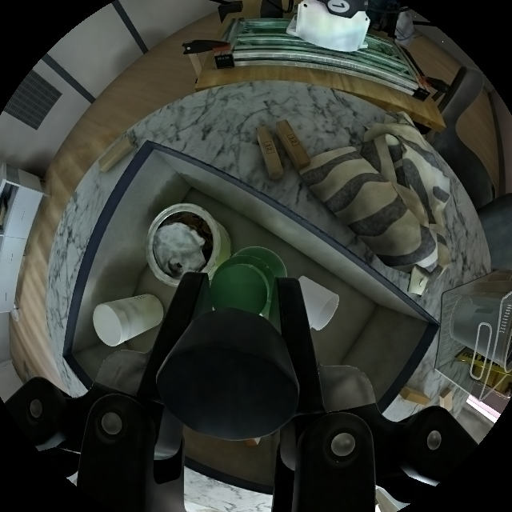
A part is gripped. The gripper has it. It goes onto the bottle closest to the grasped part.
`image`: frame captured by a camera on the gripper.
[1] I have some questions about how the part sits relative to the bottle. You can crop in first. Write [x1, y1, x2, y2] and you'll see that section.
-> [90, 180, 340, 430]
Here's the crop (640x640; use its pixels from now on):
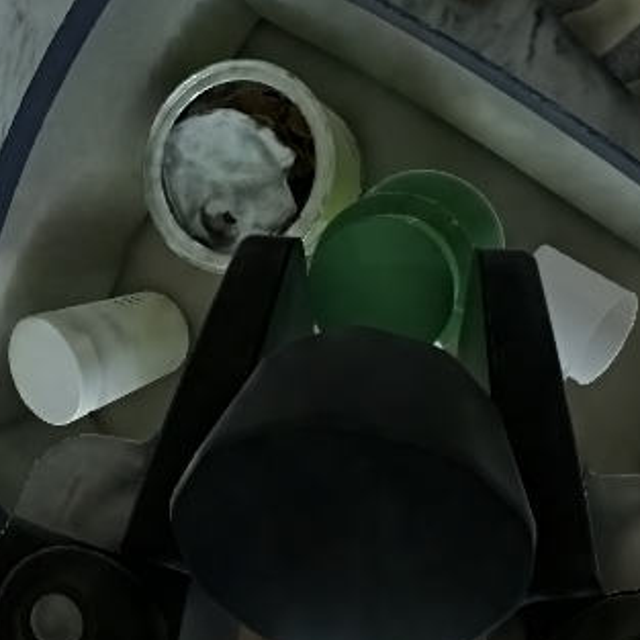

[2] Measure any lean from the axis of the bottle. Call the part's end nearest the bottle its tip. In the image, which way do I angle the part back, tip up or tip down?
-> Tip down

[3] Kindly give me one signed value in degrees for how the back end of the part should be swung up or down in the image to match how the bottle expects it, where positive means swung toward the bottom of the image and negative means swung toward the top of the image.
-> -8°

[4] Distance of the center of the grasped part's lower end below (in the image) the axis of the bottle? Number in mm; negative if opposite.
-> +9.3

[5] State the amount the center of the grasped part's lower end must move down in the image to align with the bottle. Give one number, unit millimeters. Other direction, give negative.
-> -9.3

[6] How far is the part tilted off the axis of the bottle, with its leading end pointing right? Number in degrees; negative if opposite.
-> -4

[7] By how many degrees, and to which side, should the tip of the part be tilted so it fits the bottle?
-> 4° to the right

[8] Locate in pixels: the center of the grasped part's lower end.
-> [367, 448]

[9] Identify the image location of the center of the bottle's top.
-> [378, 292]

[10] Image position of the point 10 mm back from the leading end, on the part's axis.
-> [353, 527]

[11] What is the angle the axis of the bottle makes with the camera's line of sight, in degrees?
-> 12

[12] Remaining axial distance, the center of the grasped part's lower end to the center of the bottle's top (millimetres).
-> Can't tell exactly from nearly end-on: about 23 to 34 mm. A side view would settle it.

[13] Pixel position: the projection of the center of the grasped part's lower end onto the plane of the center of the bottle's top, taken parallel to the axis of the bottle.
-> [403, 361]

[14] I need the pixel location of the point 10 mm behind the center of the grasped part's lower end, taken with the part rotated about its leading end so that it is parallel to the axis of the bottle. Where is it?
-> [340, 510]
